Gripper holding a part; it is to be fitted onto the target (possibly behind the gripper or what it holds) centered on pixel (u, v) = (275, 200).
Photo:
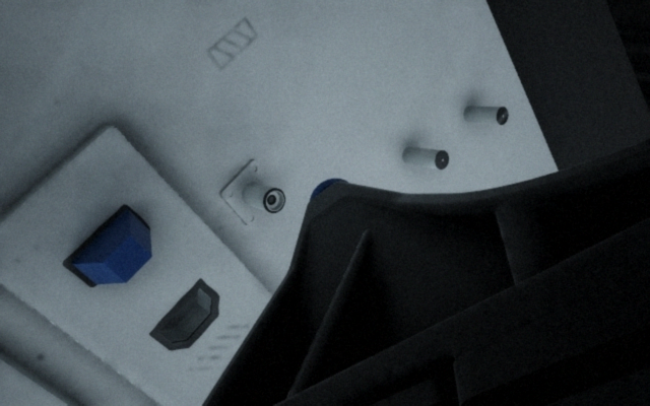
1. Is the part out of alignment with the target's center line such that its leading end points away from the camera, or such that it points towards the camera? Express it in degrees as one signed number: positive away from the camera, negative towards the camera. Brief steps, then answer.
Leading end at (332, 200)
10 mm back along its center line: (344, 214)
If it were straight, that would be at (354, 206)
The difference has a component of 5.8 px towards the camera
At about 2.82 px/mm, that's 5.8 / 2.82 = 2.1 mm
Its back end leans asin(2.1 / 10) = 12° that way, so its leading end points away from the camera
Answer: 12
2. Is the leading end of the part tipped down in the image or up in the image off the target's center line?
up
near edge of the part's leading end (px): (311, 192)
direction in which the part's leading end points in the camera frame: [-0.30, -0.38, 0.87]
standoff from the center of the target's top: 28.5 mm
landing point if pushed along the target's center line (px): (281, 186)
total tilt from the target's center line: 21°
